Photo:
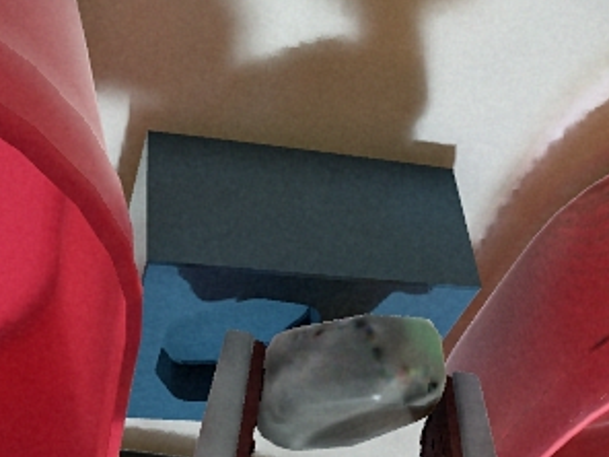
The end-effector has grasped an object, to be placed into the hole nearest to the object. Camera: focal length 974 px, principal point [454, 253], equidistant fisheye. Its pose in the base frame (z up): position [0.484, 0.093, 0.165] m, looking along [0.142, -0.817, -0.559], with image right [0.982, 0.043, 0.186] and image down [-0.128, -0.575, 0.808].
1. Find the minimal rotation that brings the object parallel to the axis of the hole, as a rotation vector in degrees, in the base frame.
[-12, 3, 0]
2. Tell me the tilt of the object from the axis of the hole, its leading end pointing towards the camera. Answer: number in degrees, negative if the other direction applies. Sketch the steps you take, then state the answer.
If it were straight, the object would be seen about 60° from end-on
It's seen about 72° from end-on
Its tail end leans 72 - 60 = 12° farther from the camera, so its leading end points closer to the camera
Answer: 12
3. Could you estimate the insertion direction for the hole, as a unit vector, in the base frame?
[0.00, 0.00, -1.00]
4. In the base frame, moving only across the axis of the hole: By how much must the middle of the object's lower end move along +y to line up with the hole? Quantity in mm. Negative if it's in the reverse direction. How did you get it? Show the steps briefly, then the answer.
Move right ≈ -22.0 mm, along [1.00, -0.05, 0.00]
Move farther from the camera ≈ 23.2 mm, along [-0.05, -1.00, 0.00]
y: -22.0 × -0.05 + 23.2 × -1.0 = -22.1 mm
Answer: -22.1
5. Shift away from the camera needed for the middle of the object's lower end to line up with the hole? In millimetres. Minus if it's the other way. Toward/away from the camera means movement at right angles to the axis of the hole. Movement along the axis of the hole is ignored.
23.2
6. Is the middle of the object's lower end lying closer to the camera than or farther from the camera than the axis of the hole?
closer
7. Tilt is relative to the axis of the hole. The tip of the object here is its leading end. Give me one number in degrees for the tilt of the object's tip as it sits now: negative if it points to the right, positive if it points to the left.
-2°
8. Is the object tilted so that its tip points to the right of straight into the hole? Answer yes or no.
yes
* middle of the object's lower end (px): [340, 345]
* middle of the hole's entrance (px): [236, 355]
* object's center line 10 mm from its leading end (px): [345, 394]
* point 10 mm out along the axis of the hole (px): [239, 394]
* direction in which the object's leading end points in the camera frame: [-0.13, -0.91, 0.39]
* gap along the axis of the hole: 13.8 mm
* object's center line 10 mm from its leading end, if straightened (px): [347, 390]
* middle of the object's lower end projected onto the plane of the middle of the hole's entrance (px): [332, 288]
